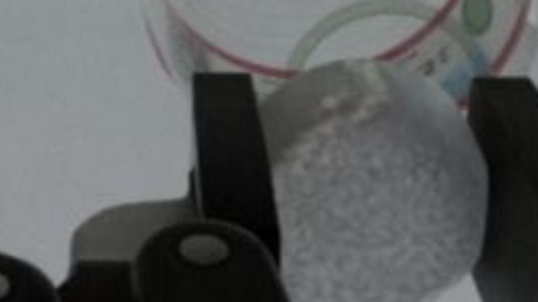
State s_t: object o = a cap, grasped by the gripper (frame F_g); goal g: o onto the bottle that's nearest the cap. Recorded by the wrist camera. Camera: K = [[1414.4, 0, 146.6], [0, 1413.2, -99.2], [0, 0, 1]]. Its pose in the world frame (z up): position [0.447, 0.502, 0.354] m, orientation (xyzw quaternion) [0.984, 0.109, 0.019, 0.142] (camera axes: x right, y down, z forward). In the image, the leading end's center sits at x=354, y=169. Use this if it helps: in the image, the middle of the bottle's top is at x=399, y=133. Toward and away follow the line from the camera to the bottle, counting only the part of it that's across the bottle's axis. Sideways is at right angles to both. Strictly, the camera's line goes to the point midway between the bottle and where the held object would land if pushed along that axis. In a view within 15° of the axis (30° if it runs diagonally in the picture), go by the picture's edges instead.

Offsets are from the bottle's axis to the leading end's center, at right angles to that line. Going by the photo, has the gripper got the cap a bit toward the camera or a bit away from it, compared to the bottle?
A bit toward the camera, 3 mm.
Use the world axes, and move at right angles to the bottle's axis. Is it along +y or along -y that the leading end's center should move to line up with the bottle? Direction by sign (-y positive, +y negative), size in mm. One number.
-1
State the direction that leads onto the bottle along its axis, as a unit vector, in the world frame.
[0.00, 0.00, -1.00]
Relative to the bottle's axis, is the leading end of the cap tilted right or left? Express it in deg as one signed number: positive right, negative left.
-1
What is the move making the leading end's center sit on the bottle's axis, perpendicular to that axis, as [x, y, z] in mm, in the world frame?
[7.1, 1.2, 0.0]
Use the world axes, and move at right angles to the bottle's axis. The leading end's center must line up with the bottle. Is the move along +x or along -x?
+x
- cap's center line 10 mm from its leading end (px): x=367, y=211
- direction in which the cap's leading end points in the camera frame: [-0.01, -0.27, 0.96]
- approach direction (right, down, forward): [-0.01, -0.28, 0.96]
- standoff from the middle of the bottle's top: 10 mm
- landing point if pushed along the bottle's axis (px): x=341, y=131
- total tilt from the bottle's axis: 1°
